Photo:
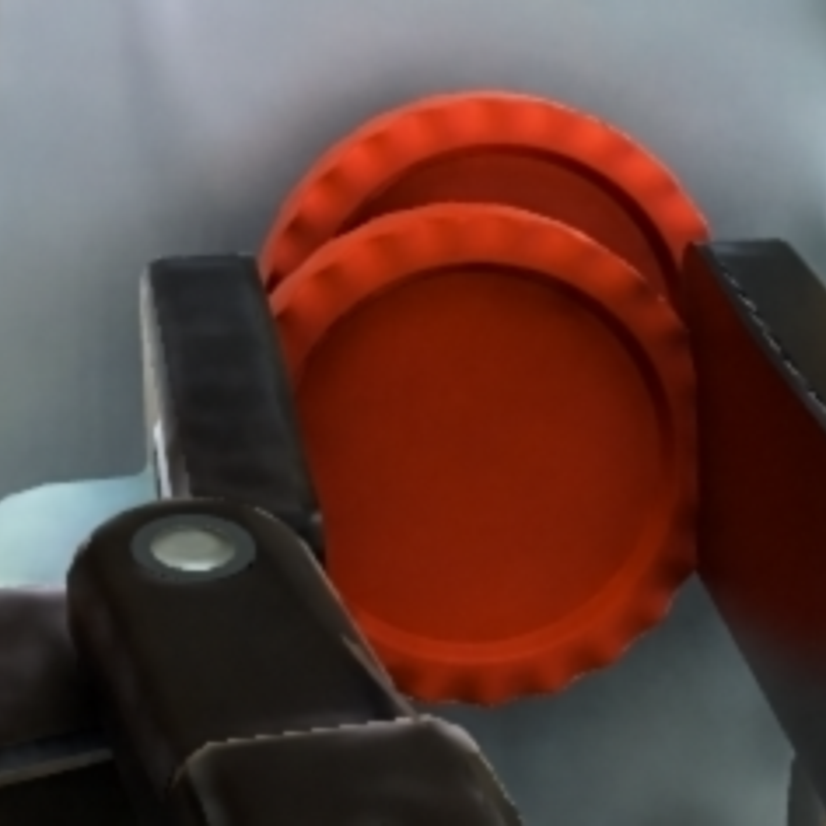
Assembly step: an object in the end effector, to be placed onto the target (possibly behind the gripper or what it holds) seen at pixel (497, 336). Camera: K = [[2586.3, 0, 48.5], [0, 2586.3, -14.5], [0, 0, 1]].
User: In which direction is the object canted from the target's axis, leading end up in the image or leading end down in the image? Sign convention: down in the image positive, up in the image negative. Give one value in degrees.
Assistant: -1

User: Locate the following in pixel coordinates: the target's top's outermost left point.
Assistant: (257, 337)

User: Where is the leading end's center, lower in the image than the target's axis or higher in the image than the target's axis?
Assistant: Lower

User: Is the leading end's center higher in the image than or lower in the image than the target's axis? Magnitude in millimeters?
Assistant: Lower, 6.5 mm

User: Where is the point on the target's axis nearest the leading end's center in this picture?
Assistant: (504, 343)

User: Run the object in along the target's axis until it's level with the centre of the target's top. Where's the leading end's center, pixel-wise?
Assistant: (451, 432)

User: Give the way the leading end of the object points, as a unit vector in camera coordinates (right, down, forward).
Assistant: [-0.02, -0.06, 1.00]

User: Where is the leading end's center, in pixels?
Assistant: (458, 440)

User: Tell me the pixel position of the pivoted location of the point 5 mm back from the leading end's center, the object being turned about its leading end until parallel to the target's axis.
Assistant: (472, 457)

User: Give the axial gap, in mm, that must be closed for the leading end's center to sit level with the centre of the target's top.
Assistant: Can't tell exactly when looking along the axis: probably 0 to 15 mm. A look from the side would settle it.

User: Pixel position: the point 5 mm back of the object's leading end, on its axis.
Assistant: (472, 458)

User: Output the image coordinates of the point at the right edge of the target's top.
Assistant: (735, 335)

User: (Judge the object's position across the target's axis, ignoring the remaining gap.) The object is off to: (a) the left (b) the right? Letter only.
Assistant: a
